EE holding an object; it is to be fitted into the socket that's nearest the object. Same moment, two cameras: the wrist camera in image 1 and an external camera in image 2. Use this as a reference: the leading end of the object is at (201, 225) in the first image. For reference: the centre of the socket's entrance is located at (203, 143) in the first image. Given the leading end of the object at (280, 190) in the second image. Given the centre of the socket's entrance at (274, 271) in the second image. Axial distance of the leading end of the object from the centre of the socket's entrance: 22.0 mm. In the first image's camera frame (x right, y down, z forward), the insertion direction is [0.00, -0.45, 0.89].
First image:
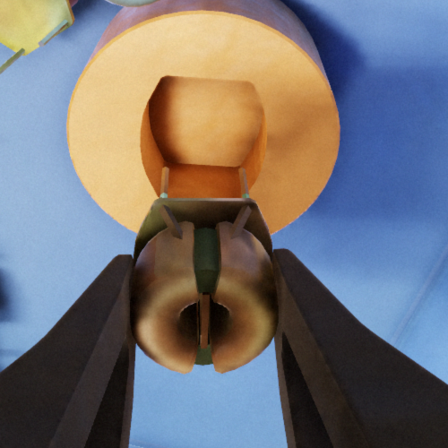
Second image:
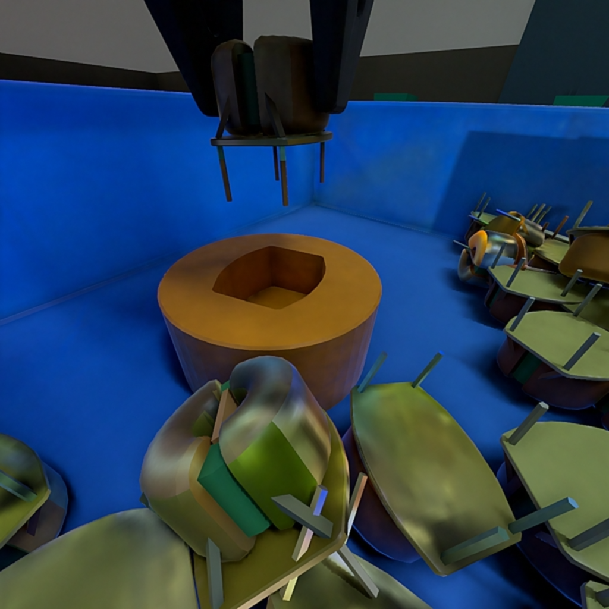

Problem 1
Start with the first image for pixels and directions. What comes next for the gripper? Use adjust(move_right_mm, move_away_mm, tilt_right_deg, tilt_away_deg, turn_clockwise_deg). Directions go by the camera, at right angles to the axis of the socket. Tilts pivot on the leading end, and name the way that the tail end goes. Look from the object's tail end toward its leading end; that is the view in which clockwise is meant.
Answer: adjust(-1.0, -7.6, -3, 1, 0)

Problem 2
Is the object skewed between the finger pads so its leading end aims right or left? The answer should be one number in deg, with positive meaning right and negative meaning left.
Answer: 0

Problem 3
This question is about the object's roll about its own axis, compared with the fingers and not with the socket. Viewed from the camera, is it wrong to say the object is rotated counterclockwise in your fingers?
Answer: Yes

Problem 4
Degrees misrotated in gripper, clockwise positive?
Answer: +3°
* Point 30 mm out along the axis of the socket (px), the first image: (197, 218)
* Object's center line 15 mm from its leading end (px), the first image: (203, 272)
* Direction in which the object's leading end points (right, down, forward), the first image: [-0.05, -0.44, 0.90]
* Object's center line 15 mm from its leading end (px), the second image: (276, 127)
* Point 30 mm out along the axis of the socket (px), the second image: (269, 162)
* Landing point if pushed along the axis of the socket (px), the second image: (282, 260)
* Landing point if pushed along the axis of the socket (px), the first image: (205, 170)

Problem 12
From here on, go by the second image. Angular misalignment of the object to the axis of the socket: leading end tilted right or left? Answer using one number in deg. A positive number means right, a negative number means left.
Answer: 3

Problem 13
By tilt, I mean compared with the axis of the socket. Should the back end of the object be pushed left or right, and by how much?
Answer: Right, 3°
